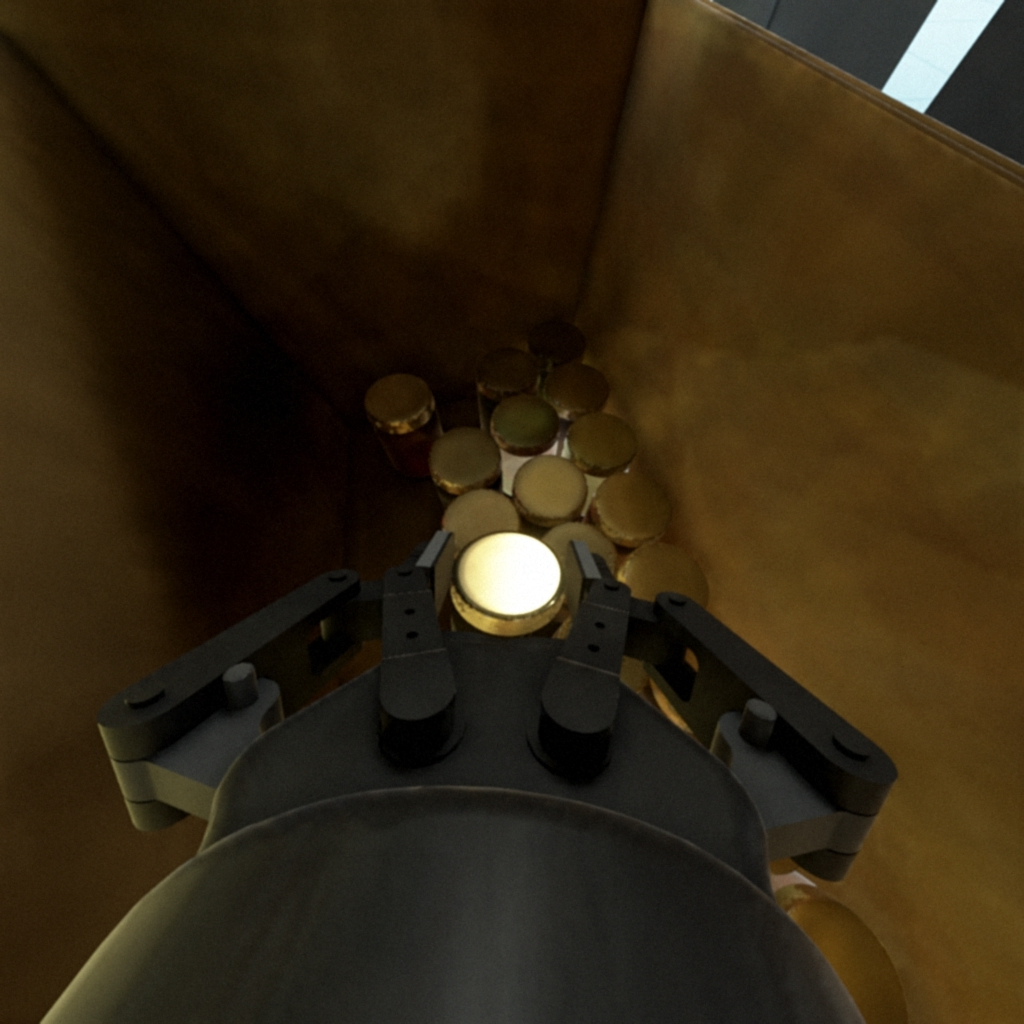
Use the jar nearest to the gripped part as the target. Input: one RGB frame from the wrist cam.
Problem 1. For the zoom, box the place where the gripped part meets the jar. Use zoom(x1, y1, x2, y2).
zoom(400, 480, 600, 680)
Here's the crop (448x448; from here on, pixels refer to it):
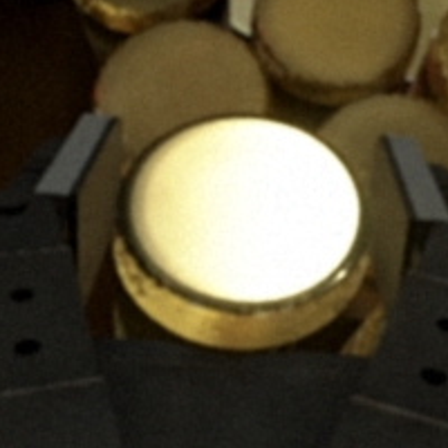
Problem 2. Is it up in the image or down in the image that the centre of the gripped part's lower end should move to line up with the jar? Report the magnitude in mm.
Down, 3.0 mm
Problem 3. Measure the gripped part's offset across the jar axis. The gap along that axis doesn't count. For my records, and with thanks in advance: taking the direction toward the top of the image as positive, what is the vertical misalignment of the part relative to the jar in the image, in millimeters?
+3.0 mm
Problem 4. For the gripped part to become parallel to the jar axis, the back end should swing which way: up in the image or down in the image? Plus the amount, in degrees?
Down, 21 degrees
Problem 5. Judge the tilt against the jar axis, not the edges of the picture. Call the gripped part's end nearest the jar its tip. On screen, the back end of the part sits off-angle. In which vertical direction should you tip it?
Down
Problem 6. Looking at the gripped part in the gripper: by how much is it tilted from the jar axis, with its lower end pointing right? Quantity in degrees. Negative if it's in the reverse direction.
-3
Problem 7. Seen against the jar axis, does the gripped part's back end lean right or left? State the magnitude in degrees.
Right, 3 degrees
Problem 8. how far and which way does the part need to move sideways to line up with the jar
9.6 mm left
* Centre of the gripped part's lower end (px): (241, 233)
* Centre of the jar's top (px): (204, 290)
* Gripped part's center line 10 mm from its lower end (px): (243, 202)
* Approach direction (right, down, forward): [0.00, 0.44, 0.90]
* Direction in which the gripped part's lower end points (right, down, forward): [-0.05, 0.73, 0.68]
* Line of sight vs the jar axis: 11 degrees
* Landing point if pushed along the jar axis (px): (242, 278)
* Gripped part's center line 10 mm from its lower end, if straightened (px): (241, 220)
